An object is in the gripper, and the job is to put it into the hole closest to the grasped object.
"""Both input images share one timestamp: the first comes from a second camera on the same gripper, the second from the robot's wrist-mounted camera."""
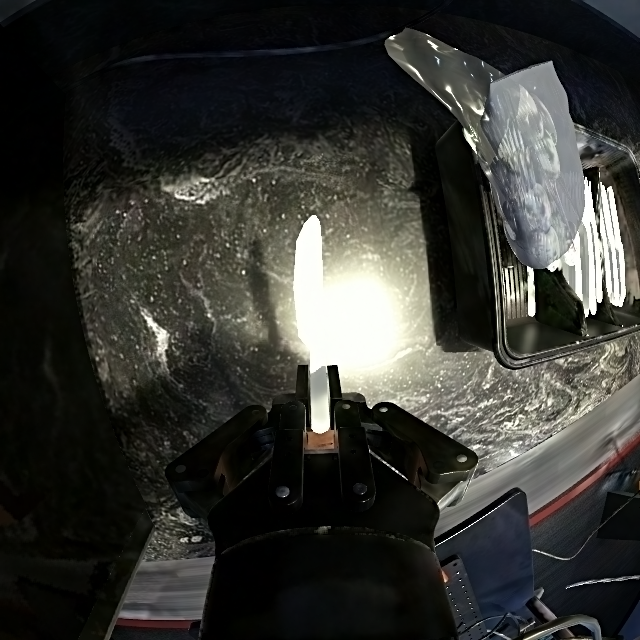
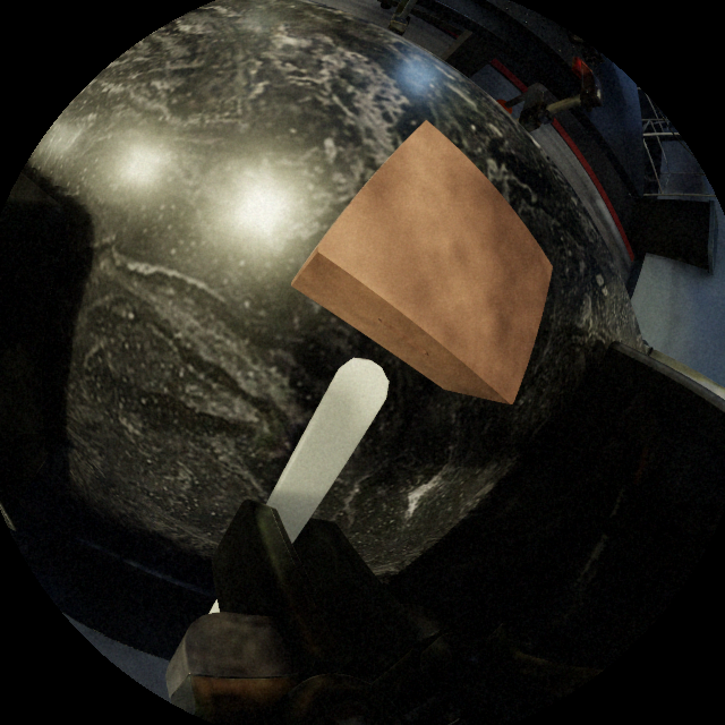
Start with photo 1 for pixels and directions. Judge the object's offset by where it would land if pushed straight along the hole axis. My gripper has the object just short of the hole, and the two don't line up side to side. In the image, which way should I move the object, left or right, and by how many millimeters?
Right, 0.6 mm

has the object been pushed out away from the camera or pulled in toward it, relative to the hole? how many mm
pushed out away from the camera, 6.7 mm

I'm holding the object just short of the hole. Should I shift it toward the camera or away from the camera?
I should shift it toward the camera.
